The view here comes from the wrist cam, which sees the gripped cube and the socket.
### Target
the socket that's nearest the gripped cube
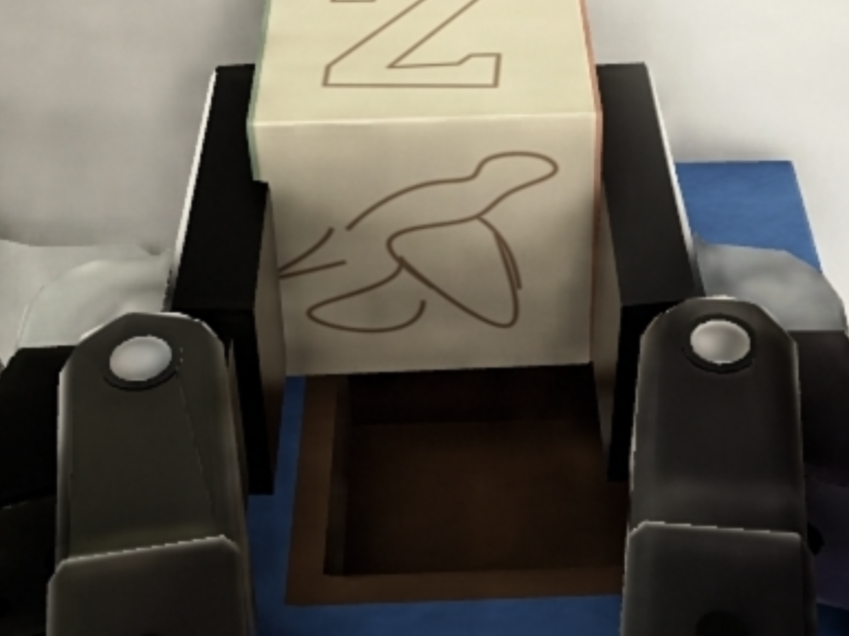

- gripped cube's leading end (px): (437, 272)
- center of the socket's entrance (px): (517, 426)
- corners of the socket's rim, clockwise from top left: (342, 309), (677, 302), (720, 562), (323, 576)
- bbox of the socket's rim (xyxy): [323, 302, 720, 576]
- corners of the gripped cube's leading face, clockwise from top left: (297, 190), (573, 181), (595, 365), (277, 378)
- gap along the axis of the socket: 7.2 mm
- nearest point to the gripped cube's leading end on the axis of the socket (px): (517, 374)
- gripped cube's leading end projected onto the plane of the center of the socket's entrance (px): (438, 323)
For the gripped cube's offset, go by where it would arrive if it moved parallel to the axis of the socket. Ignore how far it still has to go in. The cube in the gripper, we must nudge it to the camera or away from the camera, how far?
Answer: To the camera, 15.1 mm.
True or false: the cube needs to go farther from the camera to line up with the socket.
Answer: False
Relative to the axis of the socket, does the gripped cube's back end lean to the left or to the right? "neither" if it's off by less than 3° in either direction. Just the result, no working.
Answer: neither
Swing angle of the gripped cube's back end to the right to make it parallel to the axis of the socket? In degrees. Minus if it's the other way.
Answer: +1
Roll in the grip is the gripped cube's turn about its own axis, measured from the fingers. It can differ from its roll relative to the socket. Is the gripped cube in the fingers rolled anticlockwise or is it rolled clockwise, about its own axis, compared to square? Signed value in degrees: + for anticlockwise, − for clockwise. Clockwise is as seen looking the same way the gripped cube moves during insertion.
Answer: 0
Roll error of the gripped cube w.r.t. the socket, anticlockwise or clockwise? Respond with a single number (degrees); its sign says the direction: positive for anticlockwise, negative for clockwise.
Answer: +1
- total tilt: 1°
